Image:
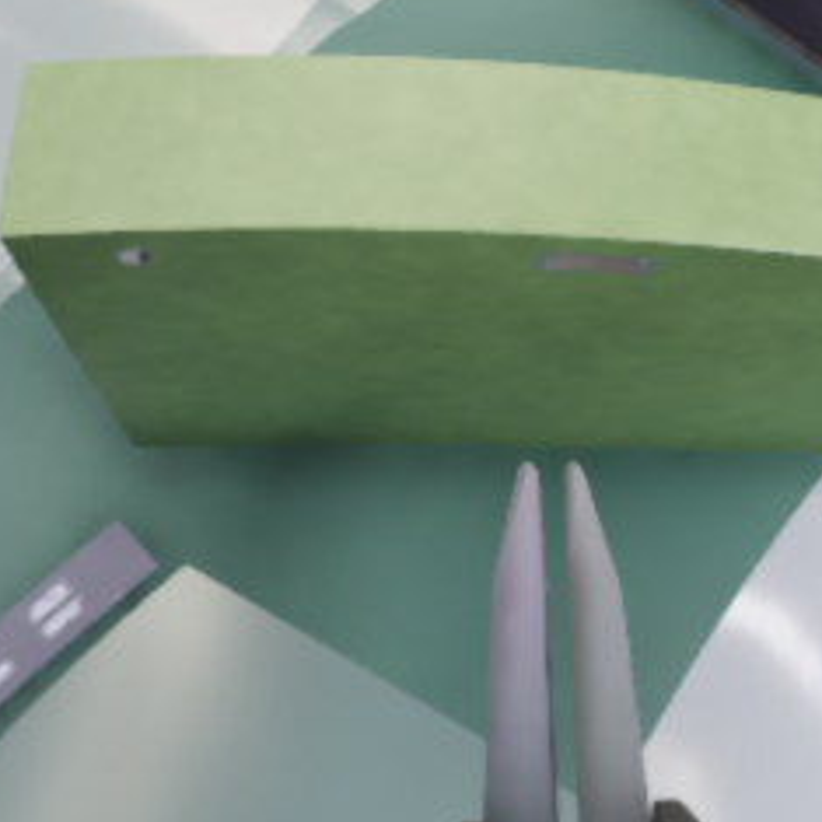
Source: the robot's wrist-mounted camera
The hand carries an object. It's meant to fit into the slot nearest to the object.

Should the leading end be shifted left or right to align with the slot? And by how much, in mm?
right, 7 mm
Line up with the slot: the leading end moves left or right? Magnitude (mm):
right, 7 mm
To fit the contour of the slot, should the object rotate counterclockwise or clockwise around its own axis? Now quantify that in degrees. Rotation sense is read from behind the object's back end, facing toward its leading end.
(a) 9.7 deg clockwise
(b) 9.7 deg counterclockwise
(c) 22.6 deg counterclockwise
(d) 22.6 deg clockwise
d
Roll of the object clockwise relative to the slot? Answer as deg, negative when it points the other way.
-22.6
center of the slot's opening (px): (596, 263)
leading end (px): (549, 459)
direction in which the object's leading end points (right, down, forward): [-0.04, -0.98, 0.17]
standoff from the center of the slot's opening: 25 mm
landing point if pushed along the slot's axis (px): (541, 265)
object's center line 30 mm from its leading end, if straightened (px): (559, 718)
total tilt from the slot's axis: 2.1 deg
